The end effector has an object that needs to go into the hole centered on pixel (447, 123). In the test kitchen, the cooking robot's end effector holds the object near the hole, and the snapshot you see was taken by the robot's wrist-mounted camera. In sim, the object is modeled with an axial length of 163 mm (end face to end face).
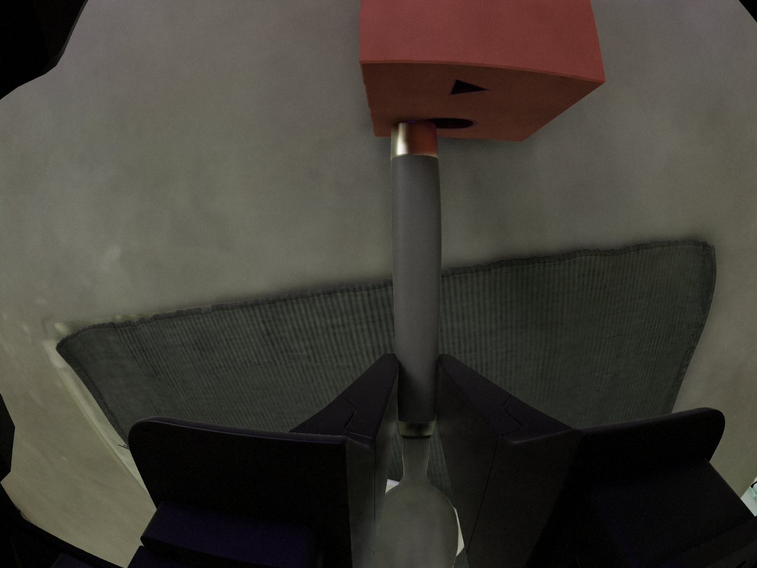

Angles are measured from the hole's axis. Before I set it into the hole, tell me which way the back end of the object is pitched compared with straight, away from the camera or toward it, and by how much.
Toward the camera by 10°

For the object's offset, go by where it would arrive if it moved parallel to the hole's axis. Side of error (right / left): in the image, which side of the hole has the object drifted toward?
Left

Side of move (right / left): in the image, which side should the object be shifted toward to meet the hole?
Right

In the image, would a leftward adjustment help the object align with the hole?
No
